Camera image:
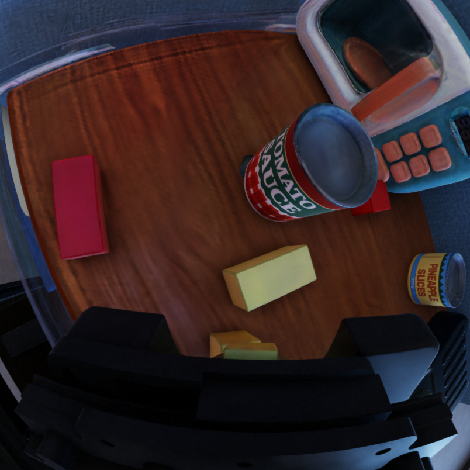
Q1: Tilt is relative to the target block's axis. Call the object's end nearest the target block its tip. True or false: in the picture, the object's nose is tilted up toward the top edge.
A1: False

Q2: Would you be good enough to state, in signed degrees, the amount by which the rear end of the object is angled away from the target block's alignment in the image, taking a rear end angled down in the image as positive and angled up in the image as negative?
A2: -10°

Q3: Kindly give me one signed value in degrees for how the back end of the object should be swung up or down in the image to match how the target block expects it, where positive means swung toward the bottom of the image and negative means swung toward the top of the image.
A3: +10°

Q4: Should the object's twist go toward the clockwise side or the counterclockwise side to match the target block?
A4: counterclockwise

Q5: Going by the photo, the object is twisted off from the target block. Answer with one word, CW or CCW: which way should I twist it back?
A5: CCW

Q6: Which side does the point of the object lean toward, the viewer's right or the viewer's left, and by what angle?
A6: The viewer's right, 23°

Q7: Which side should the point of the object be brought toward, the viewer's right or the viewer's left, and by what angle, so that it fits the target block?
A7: The viewer's left, 23°

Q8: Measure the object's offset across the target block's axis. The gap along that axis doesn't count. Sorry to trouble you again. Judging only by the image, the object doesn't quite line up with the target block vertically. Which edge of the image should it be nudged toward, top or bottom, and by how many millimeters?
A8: Bottom, 4 mm

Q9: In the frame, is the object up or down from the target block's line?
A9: It's up from the line in the frame.

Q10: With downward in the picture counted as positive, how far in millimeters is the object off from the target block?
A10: -4 mm
